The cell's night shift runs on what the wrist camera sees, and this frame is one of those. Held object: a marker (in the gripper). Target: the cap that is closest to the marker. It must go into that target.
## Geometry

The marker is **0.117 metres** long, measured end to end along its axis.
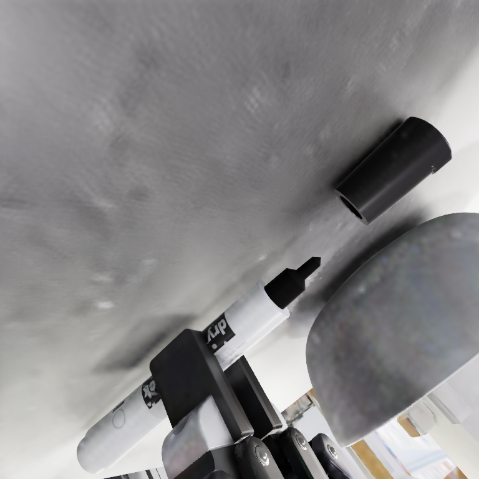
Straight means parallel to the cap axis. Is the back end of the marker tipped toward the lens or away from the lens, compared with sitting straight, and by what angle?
Away from the lens, 3.2°

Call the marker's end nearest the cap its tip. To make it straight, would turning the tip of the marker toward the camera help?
No

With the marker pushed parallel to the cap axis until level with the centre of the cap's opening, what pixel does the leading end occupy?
(363, 220)

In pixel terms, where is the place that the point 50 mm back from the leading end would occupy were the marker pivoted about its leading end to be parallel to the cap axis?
(211, 352)

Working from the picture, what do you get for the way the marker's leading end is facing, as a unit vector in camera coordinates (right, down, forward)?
[0.72, -0.67, -0.19]

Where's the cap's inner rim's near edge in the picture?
(352, 205)

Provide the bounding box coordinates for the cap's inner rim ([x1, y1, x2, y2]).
[339, 195, 362, 219]

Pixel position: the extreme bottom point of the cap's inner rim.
(362, 219)

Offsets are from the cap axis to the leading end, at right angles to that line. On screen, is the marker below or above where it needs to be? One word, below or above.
below

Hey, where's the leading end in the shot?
(321, 257)

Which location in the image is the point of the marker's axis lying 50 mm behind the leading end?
(213, 350)

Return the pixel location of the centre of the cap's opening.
(350, 207)
